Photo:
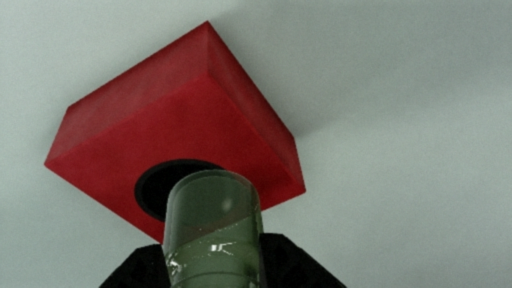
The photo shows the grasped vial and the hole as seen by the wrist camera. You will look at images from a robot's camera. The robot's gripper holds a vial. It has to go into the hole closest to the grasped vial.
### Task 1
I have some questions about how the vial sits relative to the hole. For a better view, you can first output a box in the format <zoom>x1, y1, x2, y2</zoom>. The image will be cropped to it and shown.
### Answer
<zoom>60, 28, 320, 288</zoom>
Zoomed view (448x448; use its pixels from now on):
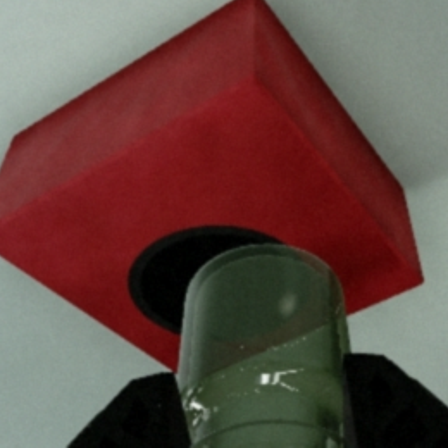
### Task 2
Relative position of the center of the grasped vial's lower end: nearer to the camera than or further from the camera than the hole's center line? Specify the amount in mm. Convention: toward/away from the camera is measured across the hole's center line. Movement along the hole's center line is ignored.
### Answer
Nearer, 2.5 mm
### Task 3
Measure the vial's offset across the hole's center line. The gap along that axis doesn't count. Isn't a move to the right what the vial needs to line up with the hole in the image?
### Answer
No
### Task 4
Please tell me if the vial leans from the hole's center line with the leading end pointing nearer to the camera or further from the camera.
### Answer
Further
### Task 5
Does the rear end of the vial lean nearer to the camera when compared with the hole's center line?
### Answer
Yes
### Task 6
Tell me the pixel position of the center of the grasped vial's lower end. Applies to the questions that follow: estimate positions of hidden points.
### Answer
(265, 299)
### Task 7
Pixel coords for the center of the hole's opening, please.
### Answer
(221, 288)
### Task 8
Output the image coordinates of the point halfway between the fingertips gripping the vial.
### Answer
(268, 442)
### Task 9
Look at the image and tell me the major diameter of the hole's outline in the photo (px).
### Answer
159 px
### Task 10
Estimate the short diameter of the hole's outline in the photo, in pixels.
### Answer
100 px
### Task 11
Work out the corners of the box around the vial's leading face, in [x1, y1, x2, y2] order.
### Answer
[186, 241, 342, 349]
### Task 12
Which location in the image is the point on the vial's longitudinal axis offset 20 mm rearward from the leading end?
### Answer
(267, 426)
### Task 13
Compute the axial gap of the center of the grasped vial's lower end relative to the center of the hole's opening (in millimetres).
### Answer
4.0 mm
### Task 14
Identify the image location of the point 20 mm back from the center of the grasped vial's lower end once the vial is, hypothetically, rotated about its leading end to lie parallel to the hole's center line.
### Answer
(266, 434)
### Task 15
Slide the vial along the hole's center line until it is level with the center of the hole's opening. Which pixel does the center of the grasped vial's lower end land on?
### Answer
(265, 277)
